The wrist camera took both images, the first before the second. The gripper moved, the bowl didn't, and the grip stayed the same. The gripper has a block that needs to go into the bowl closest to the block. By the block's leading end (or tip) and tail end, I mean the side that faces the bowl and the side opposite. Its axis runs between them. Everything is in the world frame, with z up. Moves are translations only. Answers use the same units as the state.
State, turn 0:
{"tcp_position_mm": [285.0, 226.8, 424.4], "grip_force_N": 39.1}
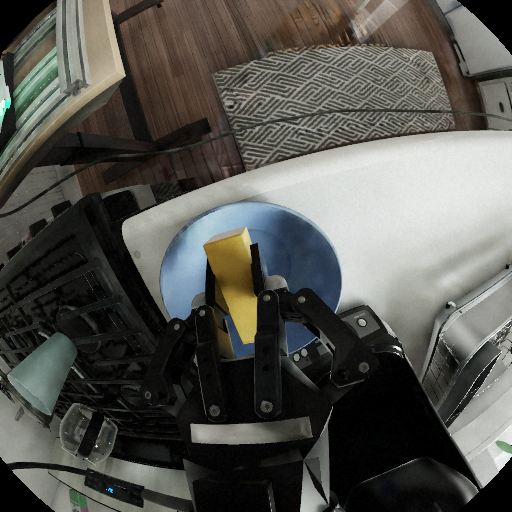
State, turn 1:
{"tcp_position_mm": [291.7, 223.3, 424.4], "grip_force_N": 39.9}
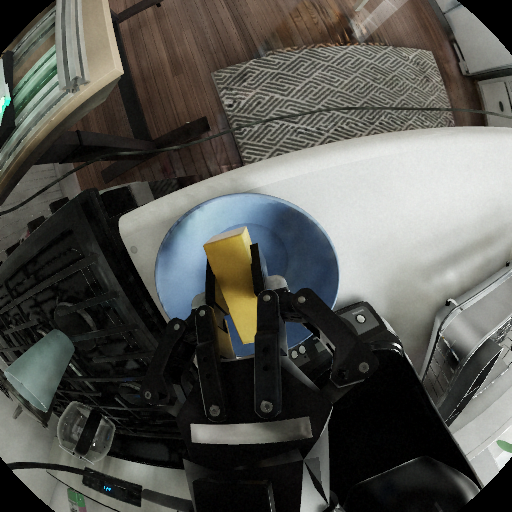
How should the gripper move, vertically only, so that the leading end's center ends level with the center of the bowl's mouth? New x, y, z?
[291.7, 223.3, 411.9]
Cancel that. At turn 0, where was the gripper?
[285.0, 226.8, 424.4]
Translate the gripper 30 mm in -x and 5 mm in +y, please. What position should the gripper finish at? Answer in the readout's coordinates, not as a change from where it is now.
[261.7, 228.3, 424.4]
